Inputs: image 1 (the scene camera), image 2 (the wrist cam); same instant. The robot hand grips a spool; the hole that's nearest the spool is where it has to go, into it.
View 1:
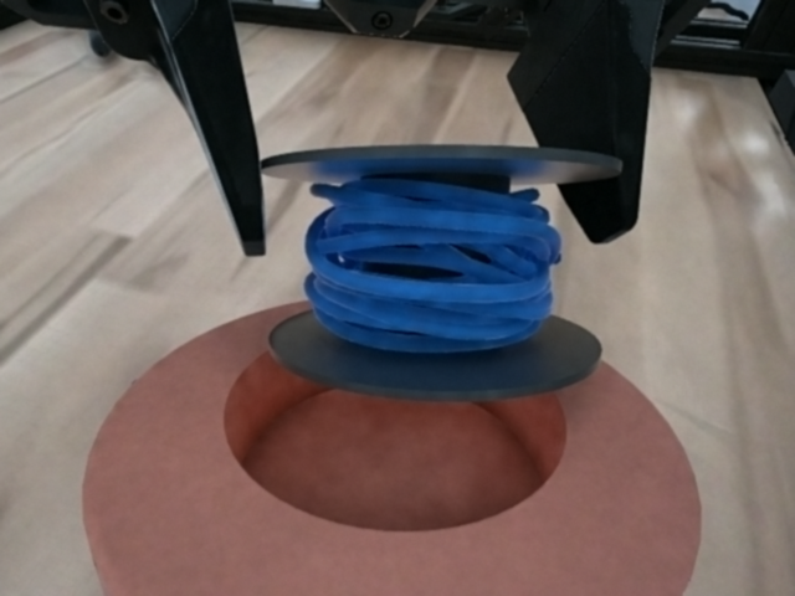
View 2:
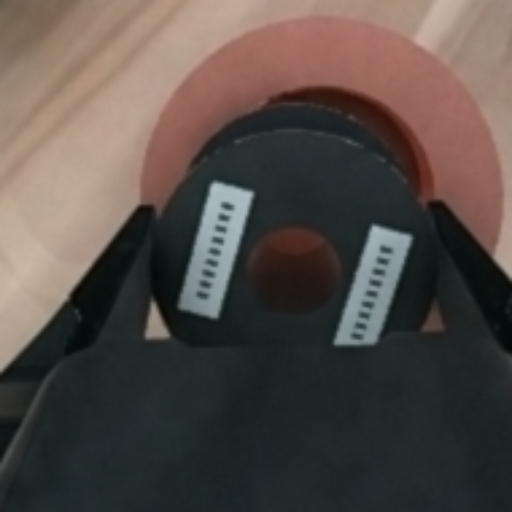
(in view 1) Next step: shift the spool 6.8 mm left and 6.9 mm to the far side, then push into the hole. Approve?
No. That move goes the wrong way. Swing the spool's rear end 3.0° right and 10.8° to the near side, pivoting on its leading end. Shift the spool 6.8 mm left and 6.9 mm to the near side. Then push it straight in.
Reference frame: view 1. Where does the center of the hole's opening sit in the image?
[396, 389]
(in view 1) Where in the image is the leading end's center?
[430, 335]
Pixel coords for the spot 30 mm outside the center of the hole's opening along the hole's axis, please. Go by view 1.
[403, 262]
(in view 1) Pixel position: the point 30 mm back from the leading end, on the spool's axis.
[433, 200]
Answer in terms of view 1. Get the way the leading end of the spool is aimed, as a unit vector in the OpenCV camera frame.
[-0.01, 0.98, 0.20]
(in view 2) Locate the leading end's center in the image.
[294, 218]
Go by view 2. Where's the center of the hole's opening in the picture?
[321, 198]
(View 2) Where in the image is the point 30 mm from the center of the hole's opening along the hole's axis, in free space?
[326, 214]
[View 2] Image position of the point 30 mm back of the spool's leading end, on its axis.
[294, 261]
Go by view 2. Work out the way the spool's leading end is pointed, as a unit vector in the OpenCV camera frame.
[0.01, -0.19, 0.98]
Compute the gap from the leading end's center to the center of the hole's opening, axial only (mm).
10.9 mm
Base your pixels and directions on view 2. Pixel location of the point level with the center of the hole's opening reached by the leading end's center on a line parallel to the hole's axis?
[294, 212]
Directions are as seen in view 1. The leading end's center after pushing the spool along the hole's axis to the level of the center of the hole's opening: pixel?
[427, 375]
